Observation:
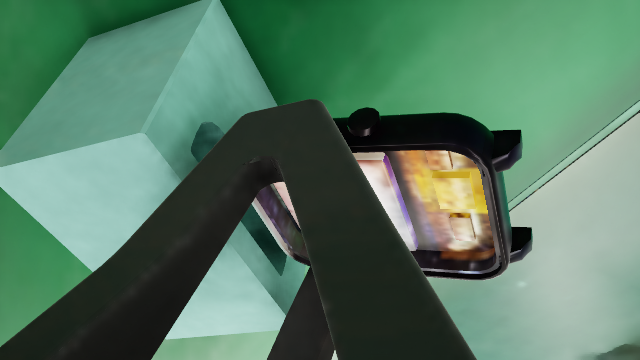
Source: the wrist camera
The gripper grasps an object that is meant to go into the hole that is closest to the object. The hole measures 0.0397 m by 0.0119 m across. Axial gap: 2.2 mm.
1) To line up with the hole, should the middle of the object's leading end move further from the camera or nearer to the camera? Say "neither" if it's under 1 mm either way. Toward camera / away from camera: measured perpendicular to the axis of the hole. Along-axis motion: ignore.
Further
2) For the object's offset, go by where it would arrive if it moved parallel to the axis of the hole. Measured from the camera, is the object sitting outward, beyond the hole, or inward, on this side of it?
Inward
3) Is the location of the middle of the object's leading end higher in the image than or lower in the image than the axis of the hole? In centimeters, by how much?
Higher, 0.03 cm
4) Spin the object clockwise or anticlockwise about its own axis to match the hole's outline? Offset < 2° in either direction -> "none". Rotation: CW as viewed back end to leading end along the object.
Clockwise
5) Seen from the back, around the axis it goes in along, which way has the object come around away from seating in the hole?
Counterclockwise
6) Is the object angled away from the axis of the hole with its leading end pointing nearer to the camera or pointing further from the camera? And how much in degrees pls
Further, 4.8°
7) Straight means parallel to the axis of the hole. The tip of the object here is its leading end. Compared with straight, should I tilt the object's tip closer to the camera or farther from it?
Closer to the camera.
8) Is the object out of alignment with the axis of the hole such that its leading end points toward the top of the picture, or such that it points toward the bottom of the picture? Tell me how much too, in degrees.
Up, 9.3°
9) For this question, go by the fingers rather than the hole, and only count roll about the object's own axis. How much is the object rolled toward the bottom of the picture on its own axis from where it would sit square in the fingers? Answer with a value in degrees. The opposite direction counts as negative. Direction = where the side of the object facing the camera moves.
-0.9
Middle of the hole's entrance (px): (247, 199)
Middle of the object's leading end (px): (251, 197)
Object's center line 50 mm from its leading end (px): (513, 200)
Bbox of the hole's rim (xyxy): [190, 122, 287, 273]
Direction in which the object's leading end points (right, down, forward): [-0.90, 0.00, 0.43]
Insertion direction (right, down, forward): [-0.92, 0.17, 0.36]
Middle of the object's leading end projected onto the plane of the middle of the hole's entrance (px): (242, 198)
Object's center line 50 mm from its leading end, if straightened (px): (510, 150)
